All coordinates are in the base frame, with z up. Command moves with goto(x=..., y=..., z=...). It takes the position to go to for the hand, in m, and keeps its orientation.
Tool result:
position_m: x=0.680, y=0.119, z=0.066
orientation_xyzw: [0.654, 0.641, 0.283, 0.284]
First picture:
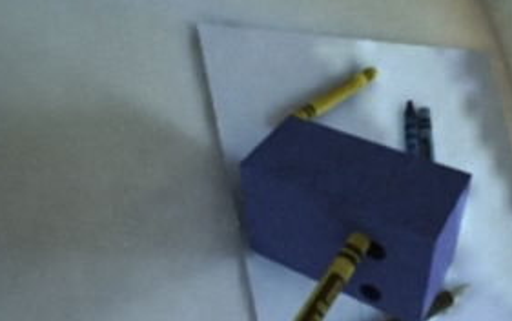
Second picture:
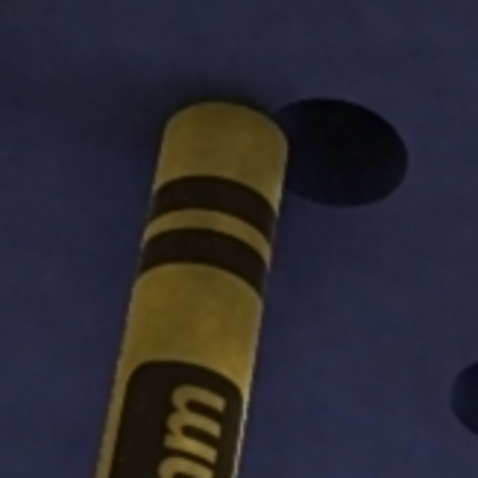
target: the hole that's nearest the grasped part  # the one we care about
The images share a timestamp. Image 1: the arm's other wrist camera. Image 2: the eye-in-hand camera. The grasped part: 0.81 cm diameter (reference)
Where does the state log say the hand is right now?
x=0.680, y=0.119, z=0.066
